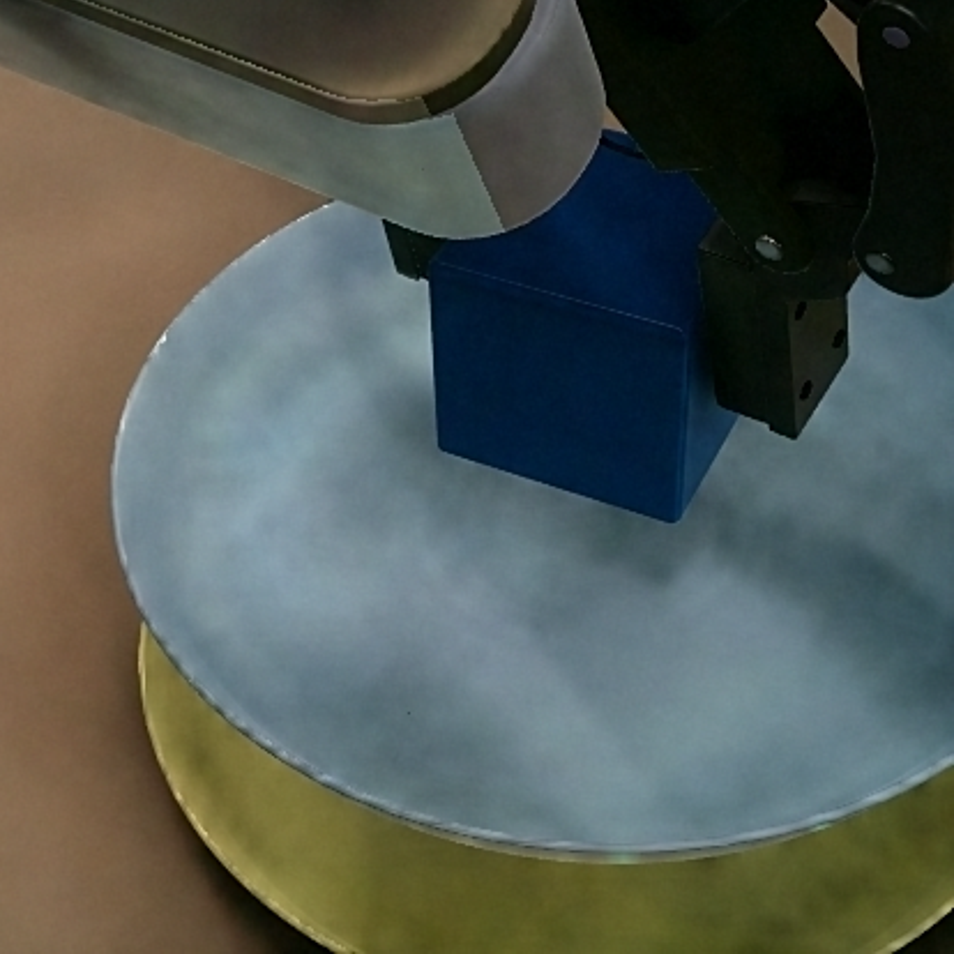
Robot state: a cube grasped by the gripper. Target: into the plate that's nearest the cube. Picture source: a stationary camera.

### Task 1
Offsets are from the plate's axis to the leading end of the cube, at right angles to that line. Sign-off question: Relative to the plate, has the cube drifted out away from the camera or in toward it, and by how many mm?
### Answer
Out away from the camera, 8.2 mm

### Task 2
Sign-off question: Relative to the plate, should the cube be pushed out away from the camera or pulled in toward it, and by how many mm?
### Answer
In toward the camera, 8.2 mm

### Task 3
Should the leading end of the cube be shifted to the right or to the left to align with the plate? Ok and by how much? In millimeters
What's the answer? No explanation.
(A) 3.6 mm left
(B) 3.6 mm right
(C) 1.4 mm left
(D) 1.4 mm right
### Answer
A

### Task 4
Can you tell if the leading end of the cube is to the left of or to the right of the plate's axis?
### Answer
Right

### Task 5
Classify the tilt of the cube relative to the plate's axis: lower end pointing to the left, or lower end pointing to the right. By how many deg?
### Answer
0 degrees

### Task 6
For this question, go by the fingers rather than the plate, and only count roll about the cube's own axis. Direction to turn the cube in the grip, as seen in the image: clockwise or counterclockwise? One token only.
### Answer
clockwise

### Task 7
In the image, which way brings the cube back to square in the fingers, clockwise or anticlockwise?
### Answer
clockwise

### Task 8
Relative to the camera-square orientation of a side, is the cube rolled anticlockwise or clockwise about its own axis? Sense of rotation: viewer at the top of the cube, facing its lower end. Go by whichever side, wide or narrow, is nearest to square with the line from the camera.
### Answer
Clockwise

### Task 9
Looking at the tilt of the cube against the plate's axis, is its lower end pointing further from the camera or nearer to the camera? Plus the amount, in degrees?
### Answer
Nearer, 1 degree
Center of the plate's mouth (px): (584,442)
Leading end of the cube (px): (604,408)
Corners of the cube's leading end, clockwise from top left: (540,299), (772,362), (676,530), (434,453)
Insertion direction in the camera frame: [0.15, 0.71, 0.68]
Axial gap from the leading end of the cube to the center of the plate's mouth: 1.4 mm
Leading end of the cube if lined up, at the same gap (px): (584,437)
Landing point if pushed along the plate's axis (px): (604,413)
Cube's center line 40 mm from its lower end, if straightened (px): (608,252)
